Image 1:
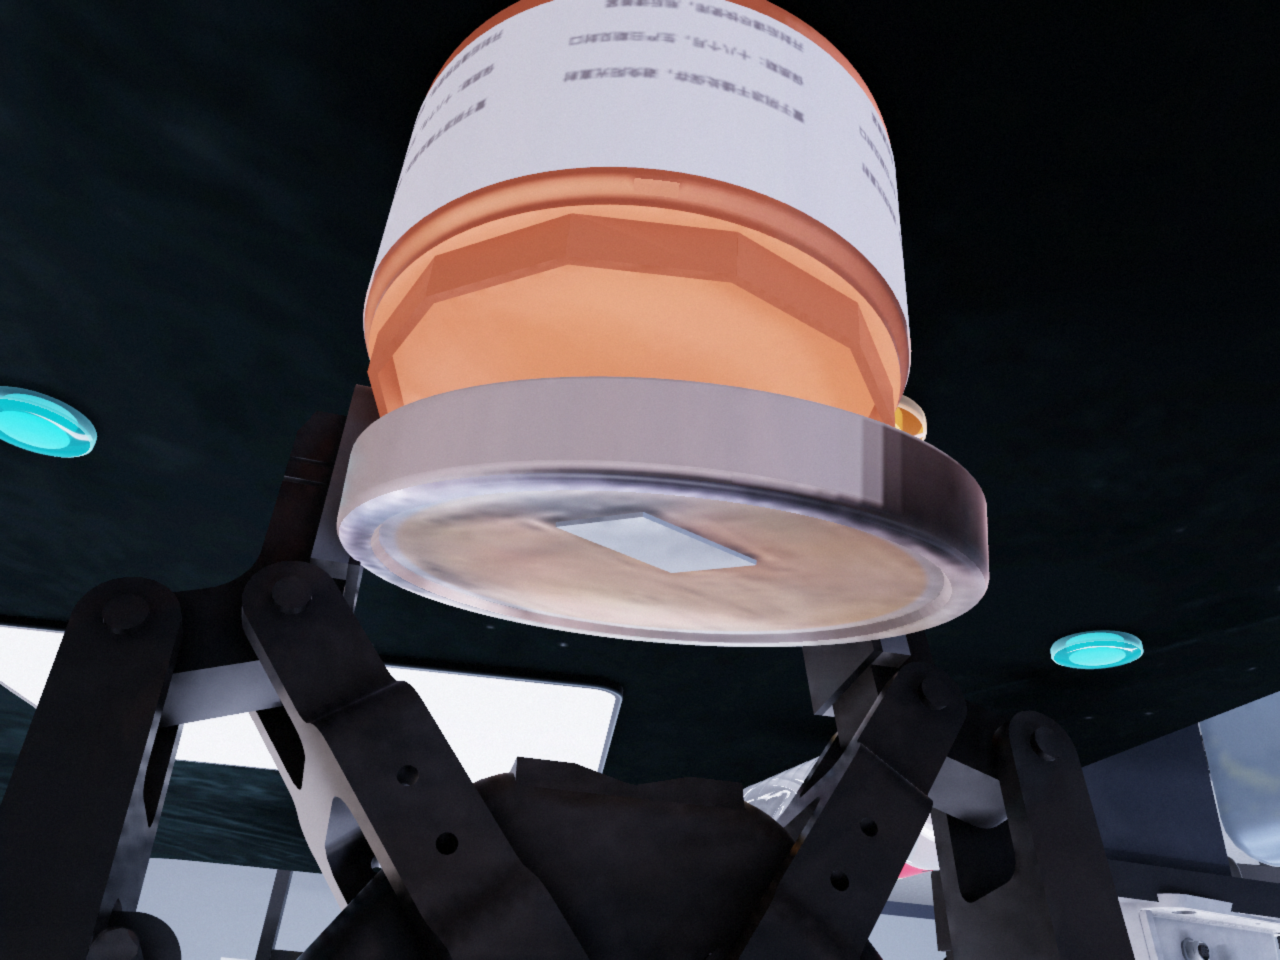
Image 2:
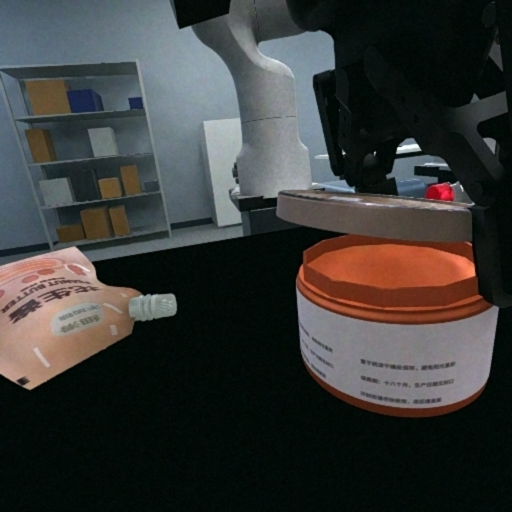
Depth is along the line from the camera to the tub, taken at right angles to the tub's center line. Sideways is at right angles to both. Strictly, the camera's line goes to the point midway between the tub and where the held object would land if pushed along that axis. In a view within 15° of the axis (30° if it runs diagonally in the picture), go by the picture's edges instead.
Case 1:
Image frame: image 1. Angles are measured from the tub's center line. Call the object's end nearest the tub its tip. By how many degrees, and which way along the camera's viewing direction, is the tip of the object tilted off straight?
10° toward the camera
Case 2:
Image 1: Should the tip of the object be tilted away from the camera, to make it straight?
Yes
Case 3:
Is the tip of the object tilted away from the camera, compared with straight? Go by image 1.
No
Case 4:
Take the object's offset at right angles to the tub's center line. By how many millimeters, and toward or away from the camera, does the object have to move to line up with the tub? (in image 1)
4.5 mm away from the camera.
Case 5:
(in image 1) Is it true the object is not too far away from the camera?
Yes
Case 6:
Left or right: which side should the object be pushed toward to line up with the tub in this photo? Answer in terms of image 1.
left
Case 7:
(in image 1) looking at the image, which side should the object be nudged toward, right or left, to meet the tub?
left
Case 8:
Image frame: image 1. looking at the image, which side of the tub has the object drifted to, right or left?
right
